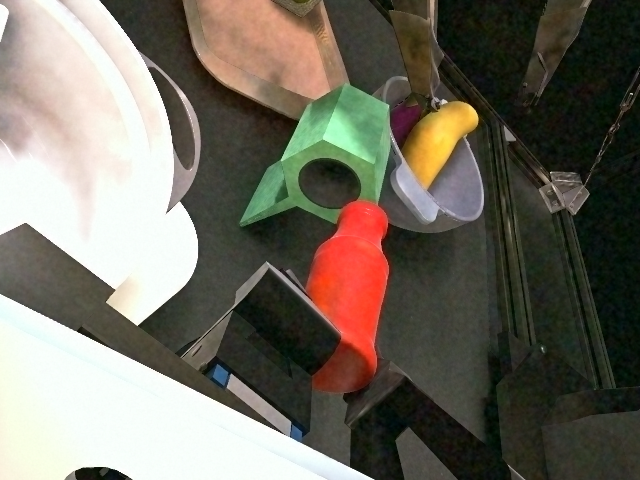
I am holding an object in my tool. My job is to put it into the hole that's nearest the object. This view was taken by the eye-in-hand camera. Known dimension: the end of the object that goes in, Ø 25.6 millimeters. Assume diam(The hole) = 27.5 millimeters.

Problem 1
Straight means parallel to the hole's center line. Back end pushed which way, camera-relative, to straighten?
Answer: Away from the camera.
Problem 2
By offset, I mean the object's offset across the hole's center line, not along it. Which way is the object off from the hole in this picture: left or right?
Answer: right
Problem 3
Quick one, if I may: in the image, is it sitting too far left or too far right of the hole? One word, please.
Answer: right
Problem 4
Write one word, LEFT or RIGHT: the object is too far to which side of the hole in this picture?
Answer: RIGHT
